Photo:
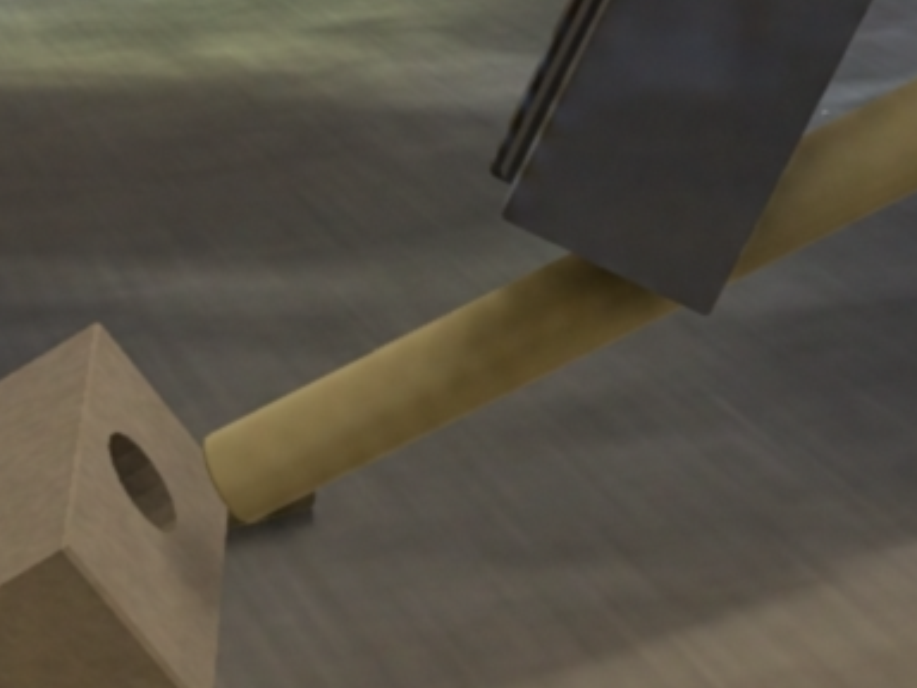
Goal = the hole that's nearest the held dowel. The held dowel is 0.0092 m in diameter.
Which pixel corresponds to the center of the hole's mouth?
[142, 482]
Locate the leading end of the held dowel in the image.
[226, 480]
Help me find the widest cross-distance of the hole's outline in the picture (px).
115 px
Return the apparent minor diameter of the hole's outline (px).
38 px
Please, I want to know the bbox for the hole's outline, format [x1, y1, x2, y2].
[108, 431, 176, 533]
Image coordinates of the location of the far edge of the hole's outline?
[159, 472]
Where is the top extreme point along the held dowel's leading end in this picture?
[203, 436]
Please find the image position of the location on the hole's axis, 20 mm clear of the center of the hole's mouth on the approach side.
[312, 381]
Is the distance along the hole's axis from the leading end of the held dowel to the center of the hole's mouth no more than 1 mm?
no
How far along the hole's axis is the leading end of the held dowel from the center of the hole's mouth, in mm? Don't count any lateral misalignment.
9.4 mm
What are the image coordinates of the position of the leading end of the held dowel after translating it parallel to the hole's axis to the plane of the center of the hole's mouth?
[146, 527]
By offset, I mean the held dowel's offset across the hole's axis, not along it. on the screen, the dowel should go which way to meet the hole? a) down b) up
b
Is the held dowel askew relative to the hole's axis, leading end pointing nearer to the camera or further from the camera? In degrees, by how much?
0 degrees
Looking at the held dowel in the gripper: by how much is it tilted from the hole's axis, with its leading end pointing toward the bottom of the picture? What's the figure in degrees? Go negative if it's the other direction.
-4
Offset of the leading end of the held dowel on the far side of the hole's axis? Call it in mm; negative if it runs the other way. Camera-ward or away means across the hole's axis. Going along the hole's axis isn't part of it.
-5.8
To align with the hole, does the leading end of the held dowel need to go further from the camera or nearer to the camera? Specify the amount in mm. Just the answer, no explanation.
further, 5.8 mm
